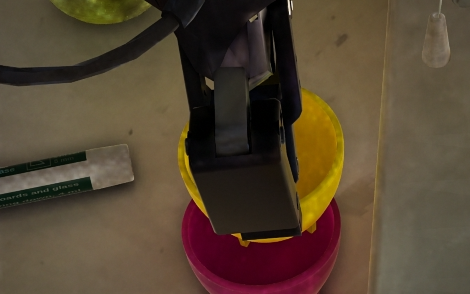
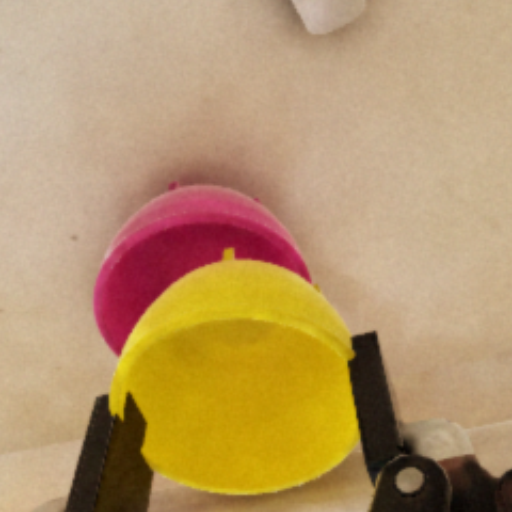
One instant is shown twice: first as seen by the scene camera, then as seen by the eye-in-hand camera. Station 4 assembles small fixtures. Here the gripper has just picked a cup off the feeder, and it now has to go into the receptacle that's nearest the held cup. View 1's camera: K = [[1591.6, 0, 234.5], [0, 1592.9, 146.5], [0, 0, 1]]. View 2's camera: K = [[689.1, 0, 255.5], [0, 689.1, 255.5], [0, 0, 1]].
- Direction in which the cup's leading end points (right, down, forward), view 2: [0.00, -0.56, 0.83]
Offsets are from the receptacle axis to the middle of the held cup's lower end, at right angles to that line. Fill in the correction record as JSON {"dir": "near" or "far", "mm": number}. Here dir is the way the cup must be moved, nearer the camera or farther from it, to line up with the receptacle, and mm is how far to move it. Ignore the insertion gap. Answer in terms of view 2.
{"dir": "near", "mm": 1.3}
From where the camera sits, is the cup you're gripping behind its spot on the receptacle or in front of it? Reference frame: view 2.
Behind
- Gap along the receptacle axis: 2.4 mm
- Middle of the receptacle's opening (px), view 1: (260, 223)
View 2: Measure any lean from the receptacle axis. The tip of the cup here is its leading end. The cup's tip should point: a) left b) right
a
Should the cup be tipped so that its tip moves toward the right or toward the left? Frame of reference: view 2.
Its tip should move toward the left.
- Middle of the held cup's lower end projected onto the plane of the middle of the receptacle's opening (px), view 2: (241, 310)
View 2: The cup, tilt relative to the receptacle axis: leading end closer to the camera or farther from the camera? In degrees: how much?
0°
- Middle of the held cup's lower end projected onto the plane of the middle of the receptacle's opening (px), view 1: (270, 203)
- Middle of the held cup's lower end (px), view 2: (242, 316)
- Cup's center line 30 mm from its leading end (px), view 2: (241, 398)
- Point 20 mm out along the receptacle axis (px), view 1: (255, 190)
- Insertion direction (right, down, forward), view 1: [0.10, 0.63, 0.77]
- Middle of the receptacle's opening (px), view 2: (204, 309)
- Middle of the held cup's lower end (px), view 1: (270, 199)
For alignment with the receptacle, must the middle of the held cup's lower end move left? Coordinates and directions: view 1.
Yes
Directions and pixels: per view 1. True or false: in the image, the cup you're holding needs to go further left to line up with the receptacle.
True
